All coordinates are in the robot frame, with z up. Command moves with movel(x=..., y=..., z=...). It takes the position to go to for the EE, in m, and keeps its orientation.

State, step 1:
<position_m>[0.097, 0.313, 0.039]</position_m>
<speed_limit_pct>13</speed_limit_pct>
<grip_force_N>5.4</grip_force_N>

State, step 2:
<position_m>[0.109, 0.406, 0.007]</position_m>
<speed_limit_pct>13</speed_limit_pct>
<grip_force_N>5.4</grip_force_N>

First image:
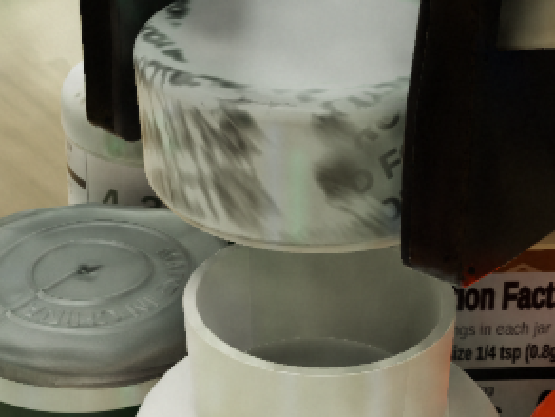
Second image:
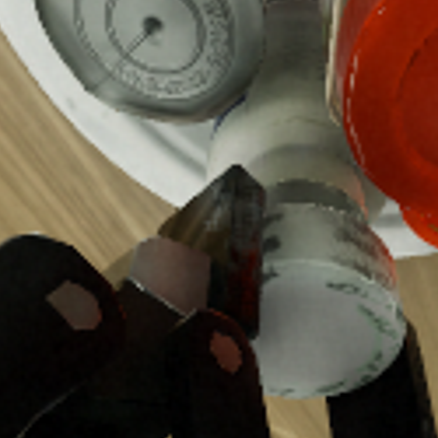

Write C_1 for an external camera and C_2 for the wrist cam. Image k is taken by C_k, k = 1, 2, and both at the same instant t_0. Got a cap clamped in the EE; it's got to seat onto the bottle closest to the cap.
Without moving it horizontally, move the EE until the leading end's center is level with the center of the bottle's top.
movel(x=0.109, y=0.406, z=-0.007)
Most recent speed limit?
13%
